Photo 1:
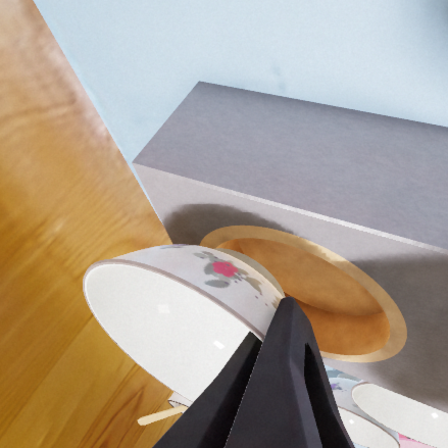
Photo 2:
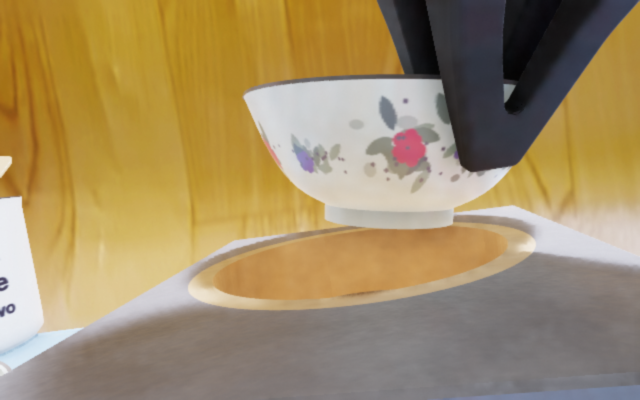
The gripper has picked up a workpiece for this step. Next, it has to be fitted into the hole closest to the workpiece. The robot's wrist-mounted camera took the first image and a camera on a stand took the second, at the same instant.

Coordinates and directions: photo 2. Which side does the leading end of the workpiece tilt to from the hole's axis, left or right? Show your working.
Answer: Leading end at (387, 219)
30 mm back along its center line: (390, 123)
If it were straight, that would be at (374, 124)
The difference has a component of 16.1 px right
At about 3.26 px/mm, that's 16.1 / 3.26 = 4.9 mm
Its tail end leans asin(4.9 / 30) = 9° that way, so its leading end points left
Answer: Left
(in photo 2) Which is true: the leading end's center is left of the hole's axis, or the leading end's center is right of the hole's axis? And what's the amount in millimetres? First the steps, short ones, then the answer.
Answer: Leading end at (387, 219), hole at (356, 253)
Gap along the axis ≈ 5.6 mm
Pushed straight in, it lands at (389, 236)
Its miss has a component of 35.6 px right
Scale that way ≈ 3.39 px/mm
Offset = 35.6 / 3.39 = 10.5 mm
Answer: 10.5 mm right
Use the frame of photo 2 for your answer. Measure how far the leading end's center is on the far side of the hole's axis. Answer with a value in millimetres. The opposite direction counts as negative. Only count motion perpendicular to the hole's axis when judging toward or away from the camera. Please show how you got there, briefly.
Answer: Photo 2: leading end at (387, 219), hole at (356, 253)
Photo 1: leading end at (241, 287), hole at (294, 304)
Let g be the gap along the axis, d the offset away from photo 2's camera, and s the offset to the right in photo 2
s ≈ 10.5 mm
In photo 2 it looks 9.4 mm out along the axis: 0.98 g + 0.2 d - 0.01 s = 9.4
In photo 1 it looks -22.3 mm across the axis (right is positive): -0.95 d - 0.32 s = -22.3
Solving: g = 5.6 mm, d = 19.9 mm
Answer: 19.9
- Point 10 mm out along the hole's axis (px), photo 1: (284, 324)
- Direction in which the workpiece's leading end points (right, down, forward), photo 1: [0.46, -0.73, 0.51]
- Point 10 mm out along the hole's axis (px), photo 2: (351, 218)
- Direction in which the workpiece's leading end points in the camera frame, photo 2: [-0.02, 1.00, 0.09]
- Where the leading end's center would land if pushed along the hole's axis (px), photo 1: (247, 276)
